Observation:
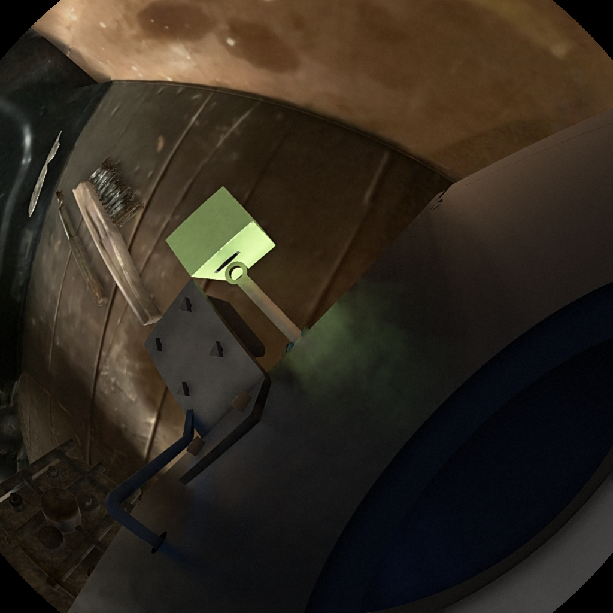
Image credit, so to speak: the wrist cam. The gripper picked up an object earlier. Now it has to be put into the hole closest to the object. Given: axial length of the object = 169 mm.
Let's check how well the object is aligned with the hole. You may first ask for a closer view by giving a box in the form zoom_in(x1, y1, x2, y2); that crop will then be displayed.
zoom_in(200, 240, 300, 340)
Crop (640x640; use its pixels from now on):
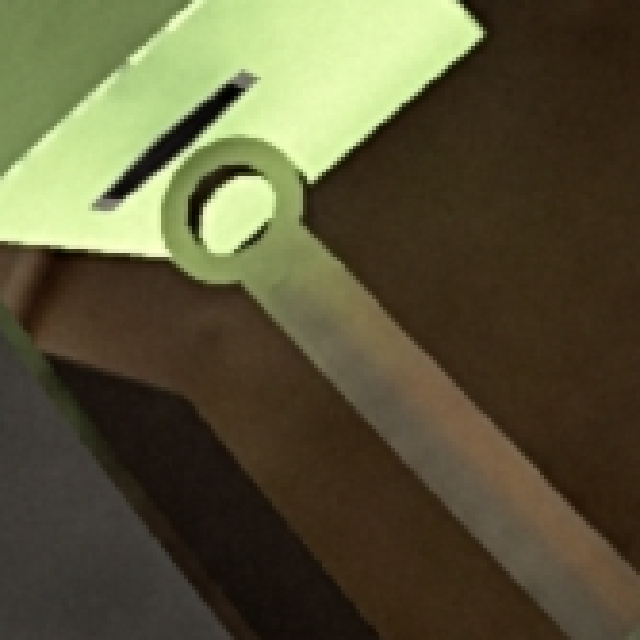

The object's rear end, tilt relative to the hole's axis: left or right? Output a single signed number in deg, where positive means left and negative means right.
-3.7

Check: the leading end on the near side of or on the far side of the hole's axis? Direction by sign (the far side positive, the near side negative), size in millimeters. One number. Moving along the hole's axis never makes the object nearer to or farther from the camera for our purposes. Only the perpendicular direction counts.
0

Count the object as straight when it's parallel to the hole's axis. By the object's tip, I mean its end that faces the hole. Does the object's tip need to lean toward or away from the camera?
It needs to lean toward the camera.

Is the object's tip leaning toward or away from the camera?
It's leaning away from the camera.

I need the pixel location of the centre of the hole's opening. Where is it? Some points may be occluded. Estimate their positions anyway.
(174, 142)

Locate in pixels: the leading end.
(192, 165)

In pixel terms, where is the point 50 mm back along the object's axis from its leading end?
(487, 482)

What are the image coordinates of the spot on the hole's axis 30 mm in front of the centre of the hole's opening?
(337, 349)

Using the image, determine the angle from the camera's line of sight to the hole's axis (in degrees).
73.4°

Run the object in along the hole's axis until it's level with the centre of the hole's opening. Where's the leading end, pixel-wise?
(173, 142)

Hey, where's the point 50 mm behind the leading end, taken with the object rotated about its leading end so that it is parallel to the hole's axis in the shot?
(473, 516)
